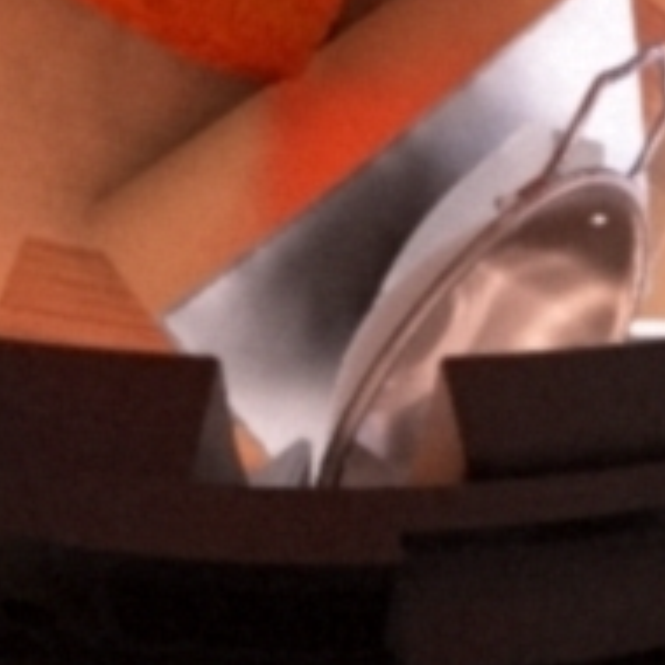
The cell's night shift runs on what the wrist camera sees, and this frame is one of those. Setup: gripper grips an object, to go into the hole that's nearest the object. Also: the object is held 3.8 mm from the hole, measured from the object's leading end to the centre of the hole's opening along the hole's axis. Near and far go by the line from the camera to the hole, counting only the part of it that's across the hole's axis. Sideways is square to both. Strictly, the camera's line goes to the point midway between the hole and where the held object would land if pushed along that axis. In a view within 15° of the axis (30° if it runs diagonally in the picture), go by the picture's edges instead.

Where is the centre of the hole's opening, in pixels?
x=496, y=287

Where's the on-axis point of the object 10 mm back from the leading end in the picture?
x=444, y=352

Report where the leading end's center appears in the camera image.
x=412, y=331

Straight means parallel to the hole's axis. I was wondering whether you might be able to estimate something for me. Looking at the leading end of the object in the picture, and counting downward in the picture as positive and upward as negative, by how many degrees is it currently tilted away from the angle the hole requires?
+4°

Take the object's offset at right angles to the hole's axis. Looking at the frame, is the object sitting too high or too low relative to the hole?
Too low

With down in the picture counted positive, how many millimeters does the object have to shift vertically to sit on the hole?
-20 mm

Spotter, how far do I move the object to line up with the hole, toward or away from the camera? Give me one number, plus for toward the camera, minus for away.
-25 mm

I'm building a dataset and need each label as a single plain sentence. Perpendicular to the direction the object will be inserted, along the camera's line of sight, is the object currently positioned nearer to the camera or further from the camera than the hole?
It is positioned nearer to the camera.

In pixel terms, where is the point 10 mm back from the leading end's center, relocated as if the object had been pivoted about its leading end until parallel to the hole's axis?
x=441, y=354

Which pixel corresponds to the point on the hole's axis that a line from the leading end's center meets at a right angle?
x=506, y=294
